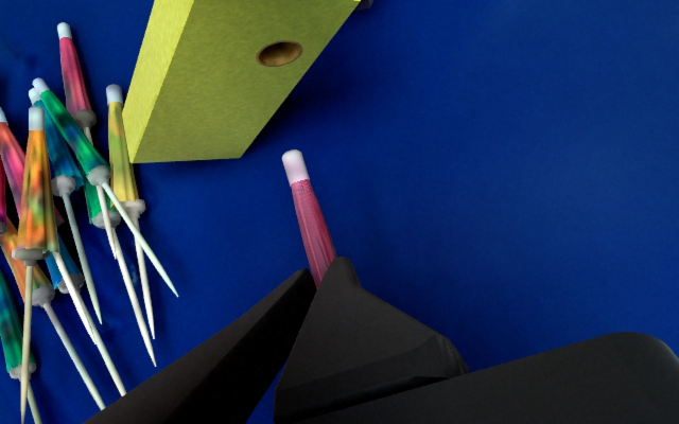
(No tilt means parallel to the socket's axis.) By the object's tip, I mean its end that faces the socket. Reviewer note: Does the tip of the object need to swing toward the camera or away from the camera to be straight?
The tip needs to swing 5° away from the camera.

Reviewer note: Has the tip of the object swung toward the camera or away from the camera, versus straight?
The tip has swung 5° toward the camera.

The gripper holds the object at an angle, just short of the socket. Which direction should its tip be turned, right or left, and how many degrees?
Right, 3 degrees

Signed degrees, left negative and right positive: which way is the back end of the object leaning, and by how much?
+3°

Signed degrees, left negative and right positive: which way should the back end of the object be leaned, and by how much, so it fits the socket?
-3°

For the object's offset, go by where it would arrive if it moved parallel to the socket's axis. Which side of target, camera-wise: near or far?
Far.

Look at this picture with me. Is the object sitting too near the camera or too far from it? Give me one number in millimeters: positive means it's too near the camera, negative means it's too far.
-4.4 mm

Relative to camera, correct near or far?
Near

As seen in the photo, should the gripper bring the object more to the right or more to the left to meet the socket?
It should bring it more to the right.

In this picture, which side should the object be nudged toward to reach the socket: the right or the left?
It should be nudged toward the right.

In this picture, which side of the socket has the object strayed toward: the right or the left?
It has strayed toward the left.
